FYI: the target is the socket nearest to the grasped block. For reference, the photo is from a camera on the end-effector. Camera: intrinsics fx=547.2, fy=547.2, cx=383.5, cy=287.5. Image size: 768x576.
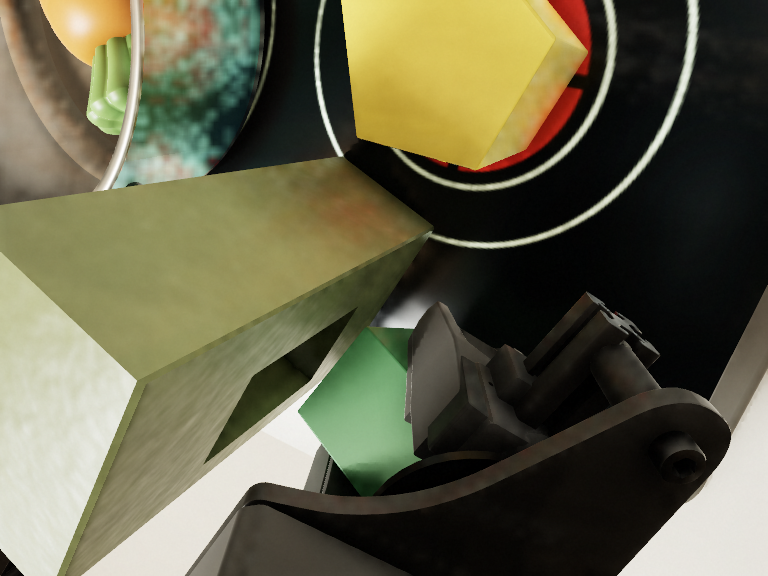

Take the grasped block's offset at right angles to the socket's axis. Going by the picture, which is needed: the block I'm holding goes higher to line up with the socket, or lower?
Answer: lower
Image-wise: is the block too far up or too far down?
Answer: Too far up
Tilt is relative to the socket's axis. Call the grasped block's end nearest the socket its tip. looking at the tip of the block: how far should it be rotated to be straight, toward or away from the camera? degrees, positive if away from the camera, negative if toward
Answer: -13°
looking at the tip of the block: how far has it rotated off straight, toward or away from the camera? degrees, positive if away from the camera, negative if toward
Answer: +13°
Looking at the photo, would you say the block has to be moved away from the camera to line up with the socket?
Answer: No
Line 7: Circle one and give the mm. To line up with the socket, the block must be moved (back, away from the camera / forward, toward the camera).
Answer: Forward, toward the camera, 11 mm
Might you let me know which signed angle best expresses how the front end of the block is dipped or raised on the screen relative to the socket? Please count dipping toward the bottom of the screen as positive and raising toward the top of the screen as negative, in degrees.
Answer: -9°
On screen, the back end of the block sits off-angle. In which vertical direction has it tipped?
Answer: Down
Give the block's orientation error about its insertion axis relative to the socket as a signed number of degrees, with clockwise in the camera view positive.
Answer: 14°
